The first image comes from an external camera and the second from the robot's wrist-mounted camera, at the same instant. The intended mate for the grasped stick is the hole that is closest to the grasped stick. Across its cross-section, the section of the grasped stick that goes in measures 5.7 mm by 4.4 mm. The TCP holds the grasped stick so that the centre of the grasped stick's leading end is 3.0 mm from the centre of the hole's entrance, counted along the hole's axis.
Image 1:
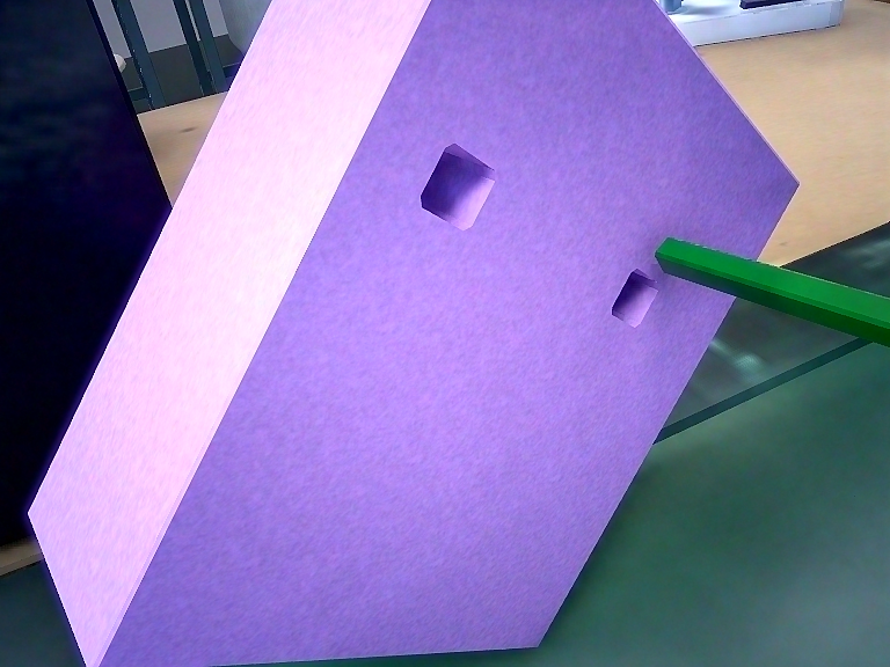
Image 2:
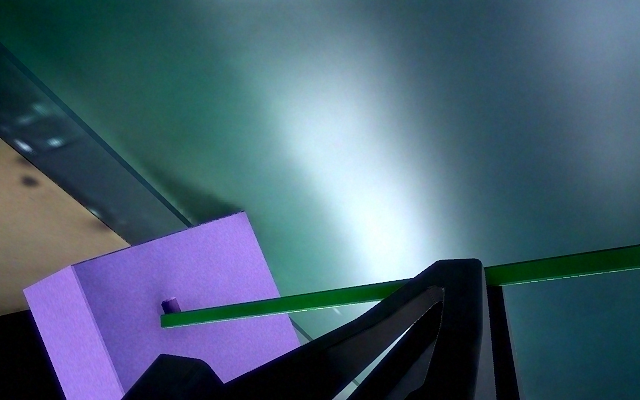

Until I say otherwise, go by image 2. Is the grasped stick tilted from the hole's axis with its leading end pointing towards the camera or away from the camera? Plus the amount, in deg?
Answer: Away, 2°

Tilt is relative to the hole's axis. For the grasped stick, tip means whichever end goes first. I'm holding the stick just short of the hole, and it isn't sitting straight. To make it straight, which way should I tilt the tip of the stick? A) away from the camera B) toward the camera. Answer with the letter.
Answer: B

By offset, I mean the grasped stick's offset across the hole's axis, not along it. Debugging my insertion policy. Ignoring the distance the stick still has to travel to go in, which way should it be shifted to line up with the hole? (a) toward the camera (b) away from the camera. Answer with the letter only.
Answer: b

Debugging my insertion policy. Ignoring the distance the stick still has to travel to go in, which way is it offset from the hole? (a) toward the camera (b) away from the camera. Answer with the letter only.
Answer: a

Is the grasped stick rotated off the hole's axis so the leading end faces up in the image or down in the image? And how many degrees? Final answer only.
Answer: Up, 8°

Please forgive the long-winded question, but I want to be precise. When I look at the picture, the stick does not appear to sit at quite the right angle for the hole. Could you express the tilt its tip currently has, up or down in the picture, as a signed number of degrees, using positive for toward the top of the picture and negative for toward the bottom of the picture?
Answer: +8°

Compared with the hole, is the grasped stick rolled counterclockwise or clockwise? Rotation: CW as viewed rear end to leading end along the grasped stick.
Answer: Clockwise

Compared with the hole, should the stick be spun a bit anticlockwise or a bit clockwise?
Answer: anticlockwise
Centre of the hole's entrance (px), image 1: (635, 298)
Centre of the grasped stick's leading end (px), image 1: (666, 254)
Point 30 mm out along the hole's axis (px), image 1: (791, 371)
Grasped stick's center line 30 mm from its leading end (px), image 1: (829, 304)
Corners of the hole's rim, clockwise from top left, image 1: (634, 266), (661, 285), (637, 329), (608, 313)
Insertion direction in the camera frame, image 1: [-0.60, -0.39, 0.70]
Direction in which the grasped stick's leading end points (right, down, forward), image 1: [-0.53, -0.31, 0.79]
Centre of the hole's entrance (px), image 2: (172, 310)
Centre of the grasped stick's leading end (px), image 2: (164, 321)
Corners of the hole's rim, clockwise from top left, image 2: (160, 302), (174, 295), (183, 317), (169, 324)
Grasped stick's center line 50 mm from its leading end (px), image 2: (251, 309)
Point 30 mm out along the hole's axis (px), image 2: (218, 292)
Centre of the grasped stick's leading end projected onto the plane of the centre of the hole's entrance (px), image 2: (160, 322)
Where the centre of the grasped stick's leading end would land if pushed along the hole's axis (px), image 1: (652, 249)
